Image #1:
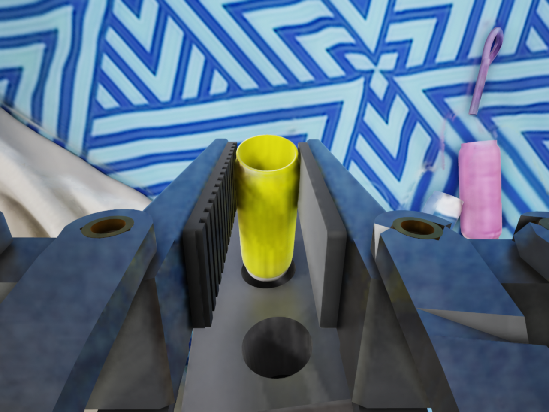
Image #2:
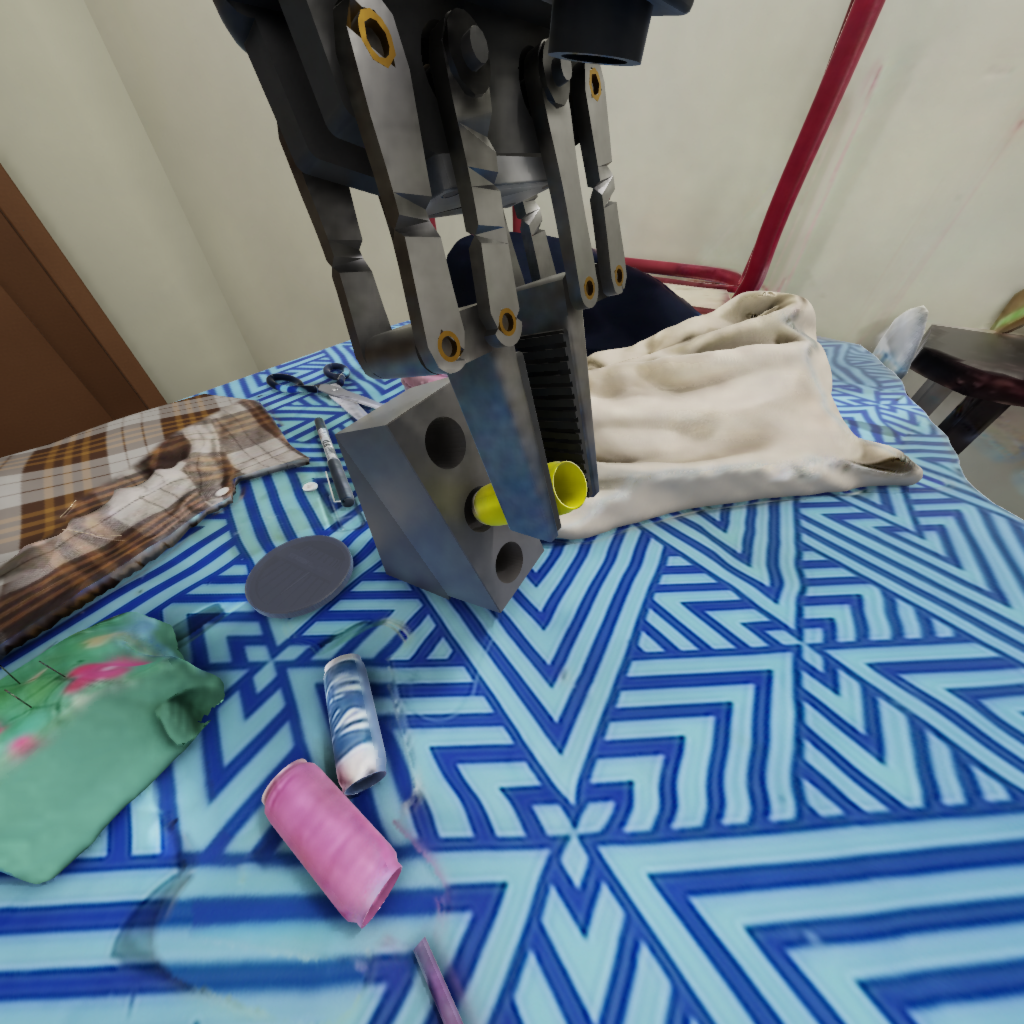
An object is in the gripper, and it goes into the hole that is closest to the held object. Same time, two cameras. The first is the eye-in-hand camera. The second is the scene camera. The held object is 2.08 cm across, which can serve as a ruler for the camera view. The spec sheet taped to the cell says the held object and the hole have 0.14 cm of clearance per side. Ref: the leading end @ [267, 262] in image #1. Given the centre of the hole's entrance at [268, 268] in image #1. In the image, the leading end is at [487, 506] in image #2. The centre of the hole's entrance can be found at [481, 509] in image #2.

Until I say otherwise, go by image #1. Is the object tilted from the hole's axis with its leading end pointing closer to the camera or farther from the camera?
Farther
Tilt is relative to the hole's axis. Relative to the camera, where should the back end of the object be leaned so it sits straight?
Away from the camera
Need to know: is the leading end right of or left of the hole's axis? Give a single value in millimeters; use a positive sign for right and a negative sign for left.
0
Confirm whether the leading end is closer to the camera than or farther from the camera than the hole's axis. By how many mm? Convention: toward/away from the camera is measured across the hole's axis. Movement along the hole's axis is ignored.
Closer, 2 mm
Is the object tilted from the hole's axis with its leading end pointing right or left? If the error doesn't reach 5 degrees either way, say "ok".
ok
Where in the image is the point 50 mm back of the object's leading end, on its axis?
[267, 171]
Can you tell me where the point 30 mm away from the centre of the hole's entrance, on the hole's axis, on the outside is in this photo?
[261, 209]
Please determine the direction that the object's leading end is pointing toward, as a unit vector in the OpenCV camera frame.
[-0.02, 0.69, 0.72]
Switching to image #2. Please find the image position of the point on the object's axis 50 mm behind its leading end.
[556, 488]
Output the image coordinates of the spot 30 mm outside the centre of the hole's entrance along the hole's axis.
[528, 512]
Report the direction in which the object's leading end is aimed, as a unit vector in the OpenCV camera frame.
[-0.59, 0.12, 0.80]
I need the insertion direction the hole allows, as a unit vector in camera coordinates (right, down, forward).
[-0.76, -0.06, 0.65]
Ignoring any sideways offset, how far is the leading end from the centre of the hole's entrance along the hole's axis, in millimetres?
5 mm
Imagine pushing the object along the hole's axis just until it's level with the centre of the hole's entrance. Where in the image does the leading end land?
[480, 506]
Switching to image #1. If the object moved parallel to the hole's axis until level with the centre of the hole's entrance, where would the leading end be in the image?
[268, 271]
